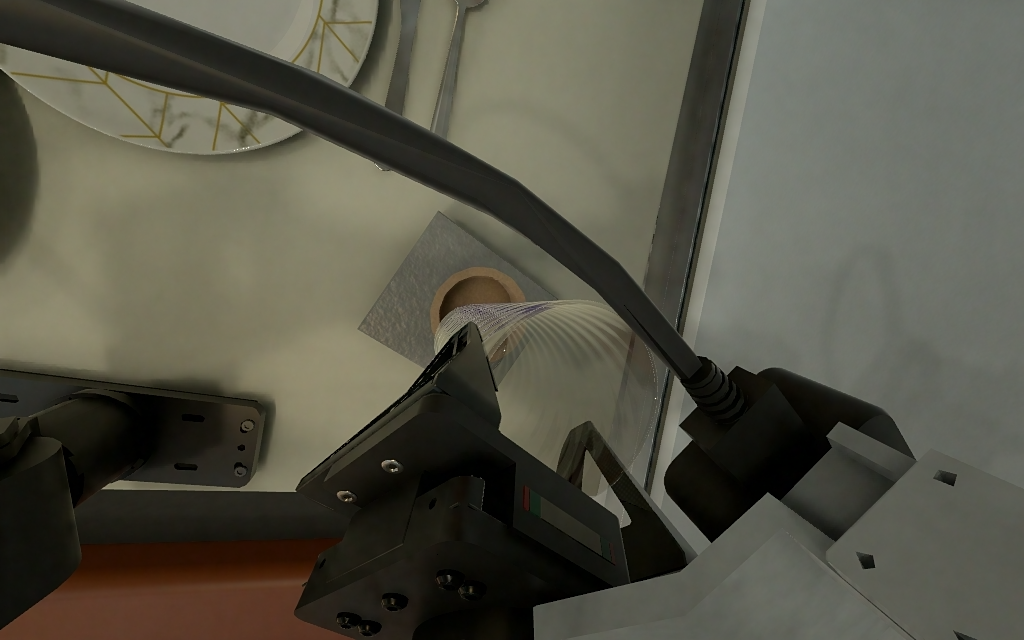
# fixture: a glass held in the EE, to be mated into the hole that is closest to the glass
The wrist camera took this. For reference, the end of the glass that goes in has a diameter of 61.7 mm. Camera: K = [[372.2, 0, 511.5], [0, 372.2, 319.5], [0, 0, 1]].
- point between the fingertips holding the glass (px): [527, 384]
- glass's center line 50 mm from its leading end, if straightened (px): [481, 359]
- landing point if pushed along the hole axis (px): [470, 339]
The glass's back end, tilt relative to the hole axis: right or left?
right
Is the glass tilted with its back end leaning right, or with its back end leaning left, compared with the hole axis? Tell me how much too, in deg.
right, 8°
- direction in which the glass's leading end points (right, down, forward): [-0.37, -0.12, 0.92]
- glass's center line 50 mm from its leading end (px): [492, 355]
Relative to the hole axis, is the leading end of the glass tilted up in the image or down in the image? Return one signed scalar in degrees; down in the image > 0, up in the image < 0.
+2
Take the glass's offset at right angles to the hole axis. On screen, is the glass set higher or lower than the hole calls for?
lower
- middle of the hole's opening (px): [480, 316]
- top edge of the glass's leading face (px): [470, 304]
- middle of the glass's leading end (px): [471, 341]
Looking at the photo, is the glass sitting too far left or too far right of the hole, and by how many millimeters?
Too far left, 7.9 mm
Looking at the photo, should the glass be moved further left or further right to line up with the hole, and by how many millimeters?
Further right, 7.9 mm
